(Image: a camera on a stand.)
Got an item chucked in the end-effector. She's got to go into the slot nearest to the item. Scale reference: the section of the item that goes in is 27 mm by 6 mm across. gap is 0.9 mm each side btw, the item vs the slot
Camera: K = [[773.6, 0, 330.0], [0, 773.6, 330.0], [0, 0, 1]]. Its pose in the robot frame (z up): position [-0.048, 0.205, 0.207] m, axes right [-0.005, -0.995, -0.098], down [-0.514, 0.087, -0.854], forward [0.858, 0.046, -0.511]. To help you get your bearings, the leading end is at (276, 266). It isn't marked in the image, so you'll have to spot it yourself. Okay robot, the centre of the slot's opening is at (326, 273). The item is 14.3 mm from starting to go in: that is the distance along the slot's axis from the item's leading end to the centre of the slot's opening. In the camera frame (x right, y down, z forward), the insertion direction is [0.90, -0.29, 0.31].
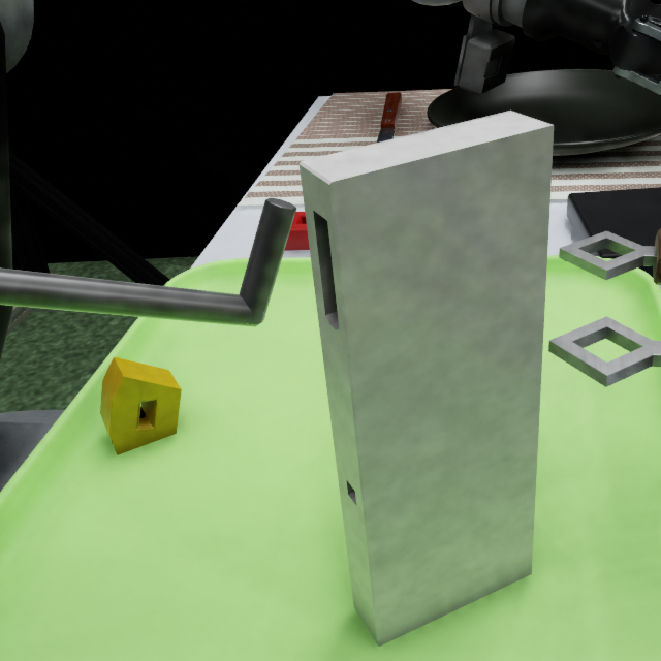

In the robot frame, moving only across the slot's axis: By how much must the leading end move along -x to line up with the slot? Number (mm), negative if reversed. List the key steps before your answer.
Move toward the bottom of the picture ≈ 4.5 mm, along [-0.42, -0.19, -0.89]
Move to the far side ≈ 12.0 mm, along [0.81, 0.37, -0.46]
x: 4.5 × -0.42 + 12.0 × 0.81 = 7.8 mm
Answer: -7.8

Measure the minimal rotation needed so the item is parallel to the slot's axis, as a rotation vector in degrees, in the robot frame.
[-22, -10, -2]

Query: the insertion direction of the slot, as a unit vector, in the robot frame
[0.41, -0.91, 0.00]

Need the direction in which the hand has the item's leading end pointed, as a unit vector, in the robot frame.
[0.40, -0.82, -0.42]

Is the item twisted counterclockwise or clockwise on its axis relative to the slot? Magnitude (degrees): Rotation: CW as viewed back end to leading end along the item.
1 degree clockwise

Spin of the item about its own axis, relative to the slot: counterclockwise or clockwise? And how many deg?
1 degree clockwise

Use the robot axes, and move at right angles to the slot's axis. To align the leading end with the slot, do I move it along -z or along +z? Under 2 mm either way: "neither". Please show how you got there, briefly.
Move toward the bottom of the picture ≈ 4.5 mm, along [-0.42, -0.19, -0.89]
Move to the far side ≈ 12.0 mm, along [0.81, 0.37, -0.46]
z: 4.5 × -0.89 + 12.0 × -0.46 = -9.5 mm
Answer: -z

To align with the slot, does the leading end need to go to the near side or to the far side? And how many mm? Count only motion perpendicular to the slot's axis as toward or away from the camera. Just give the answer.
12.0 mm to the far side

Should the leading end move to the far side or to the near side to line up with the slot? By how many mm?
12.0 mm to the far side

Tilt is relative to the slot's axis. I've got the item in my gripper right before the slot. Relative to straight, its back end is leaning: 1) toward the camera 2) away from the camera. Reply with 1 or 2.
1

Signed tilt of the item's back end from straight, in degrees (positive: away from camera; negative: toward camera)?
-14°
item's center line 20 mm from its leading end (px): (185, 254)
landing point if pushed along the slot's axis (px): (338, 249)
